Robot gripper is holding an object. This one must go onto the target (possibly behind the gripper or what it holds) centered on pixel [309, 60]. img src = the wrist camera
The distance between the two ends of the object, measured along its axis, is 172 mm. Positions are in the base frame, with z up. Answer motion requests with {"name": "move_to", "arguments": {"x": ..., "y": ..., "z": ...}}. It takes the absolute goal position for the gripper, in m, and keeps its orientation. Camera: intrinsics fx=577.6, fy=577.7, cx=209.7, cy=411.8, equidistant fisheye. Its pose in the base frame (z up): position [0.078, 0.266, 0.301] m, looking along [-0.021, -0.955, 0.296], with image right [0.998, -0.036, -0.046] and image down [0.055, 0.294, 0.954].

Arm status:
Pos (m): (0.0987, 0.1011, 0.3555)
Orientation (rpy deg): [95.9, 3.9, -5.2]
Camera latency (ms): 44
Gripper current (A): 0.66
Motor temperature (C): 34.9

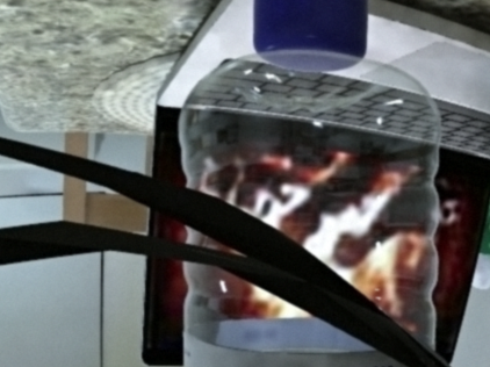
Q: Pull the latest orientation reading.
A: [95.9, 3.9, -5.2]
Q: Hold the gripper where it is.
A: {"name": "move_to", "arguments": {"x": 0.0987, "y": 0.1011, "z": 0.3555}}
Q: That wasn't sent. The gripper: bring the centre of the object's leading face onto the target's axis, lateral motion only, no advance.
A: {"name": "move_to", "arguments": {"x": 0.1005, "y": 0.0927, "z": 0.3555}}
